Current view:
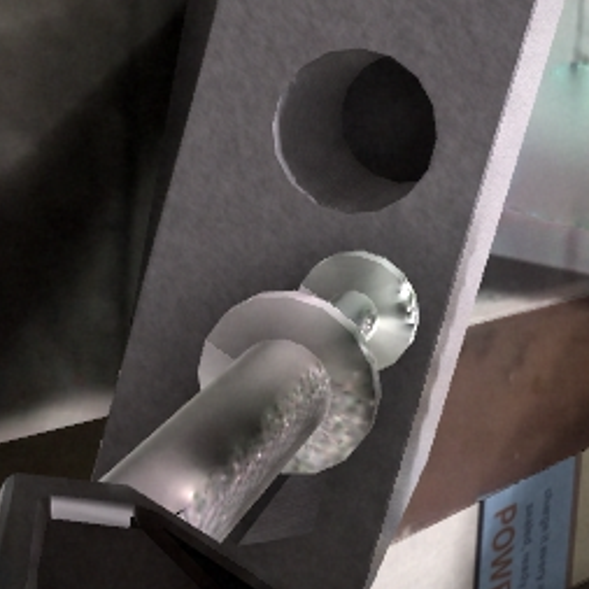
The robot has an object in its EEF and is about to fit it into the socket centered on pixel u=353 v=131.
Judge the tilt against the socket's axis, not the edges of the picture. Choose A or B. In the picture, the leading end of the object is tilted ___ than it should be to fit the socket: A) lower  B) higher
B
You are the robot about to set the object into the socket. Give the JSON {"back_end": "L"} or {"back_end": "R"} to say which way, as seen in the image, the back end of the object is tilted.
{"back_end": "L"}
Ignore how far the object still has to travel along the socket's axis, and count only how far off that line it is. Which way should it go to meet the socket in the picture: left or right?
Left
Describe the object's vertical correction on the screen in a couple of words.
Move it up
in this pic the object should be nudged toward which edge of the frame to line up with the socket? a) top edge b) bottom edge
a
